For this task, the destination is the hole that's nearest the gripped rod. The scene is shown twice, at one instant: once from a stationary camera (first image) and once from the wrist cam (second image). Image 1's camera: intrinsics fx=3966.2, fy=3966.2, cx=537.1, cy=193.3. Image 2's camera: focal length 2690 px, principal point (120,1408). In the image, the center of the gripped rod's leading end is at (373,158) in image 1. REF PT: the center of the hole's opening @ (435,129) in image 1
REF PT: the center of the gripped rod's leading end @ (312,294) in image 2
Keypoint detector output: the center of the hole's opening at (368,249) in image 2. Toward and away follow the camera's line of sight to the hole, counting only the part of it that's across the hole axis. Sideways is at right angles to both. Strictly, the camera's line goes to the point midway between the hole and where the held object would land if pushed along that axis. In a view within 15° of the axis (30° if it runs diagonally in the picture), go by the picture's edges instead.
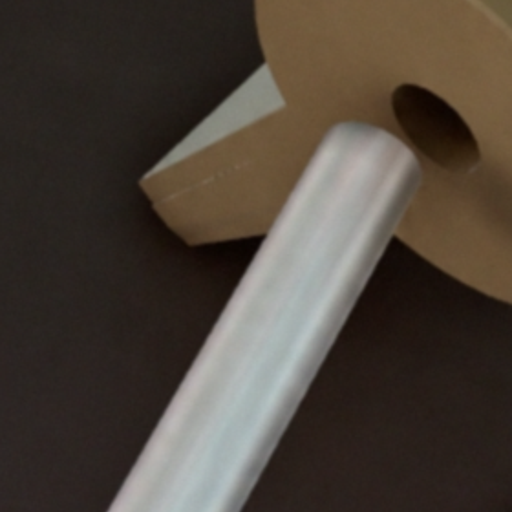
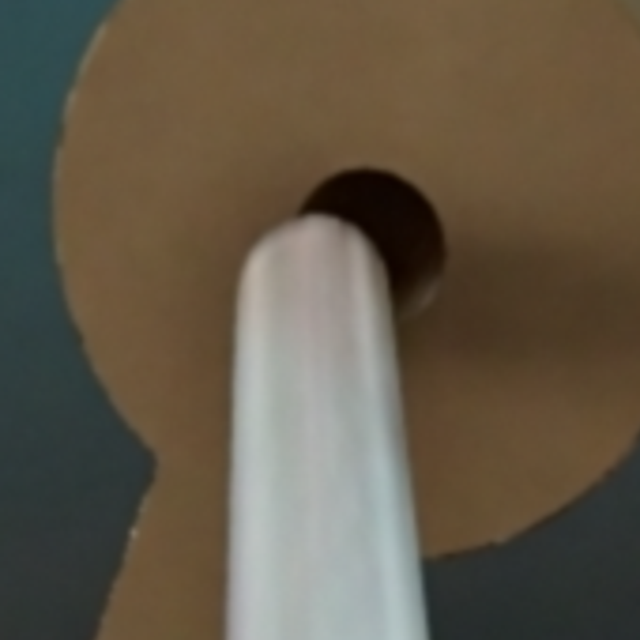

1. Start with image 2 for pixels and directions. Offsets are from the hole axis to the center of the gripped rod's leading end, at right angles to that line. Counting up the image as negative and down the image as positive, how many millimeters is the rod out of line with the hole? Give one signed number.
+0.9 mm
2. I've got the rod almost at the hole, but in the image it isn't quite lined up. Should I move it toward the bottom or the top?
top
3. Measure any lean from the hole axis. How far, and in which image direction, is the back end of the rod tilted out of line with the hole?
15° to the right
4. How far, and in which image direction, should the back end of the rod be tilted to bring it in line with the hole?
15° to the left
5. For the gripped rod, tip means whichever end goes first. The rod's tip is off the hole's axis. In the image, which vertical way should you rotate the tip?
Up
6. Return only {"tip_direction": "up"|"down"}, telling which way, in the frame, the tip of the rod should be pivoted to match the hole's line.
{"tip_direction": "up"}
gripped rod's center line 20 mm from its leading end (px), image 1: (295,296)
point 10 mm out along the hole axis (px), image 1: (376,187)
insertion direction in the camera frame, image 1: [0.62, -0.63, 0.47]
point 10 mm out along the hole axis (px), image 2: (337,300)
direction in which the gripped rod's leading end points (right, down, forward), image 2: [0.04, -0.63, 0.78]
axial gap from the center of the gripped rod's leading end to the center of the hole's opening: 0.72 cm
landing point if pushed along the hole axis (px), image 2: (335,257)
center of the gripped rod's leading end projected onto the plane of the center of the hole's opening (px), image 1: (415,117)
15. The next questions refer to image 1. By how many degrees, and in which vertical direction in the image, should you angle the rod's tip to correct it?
13° down
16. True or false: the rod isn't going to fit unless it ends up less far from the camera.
True
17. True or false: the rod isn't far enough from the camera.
False
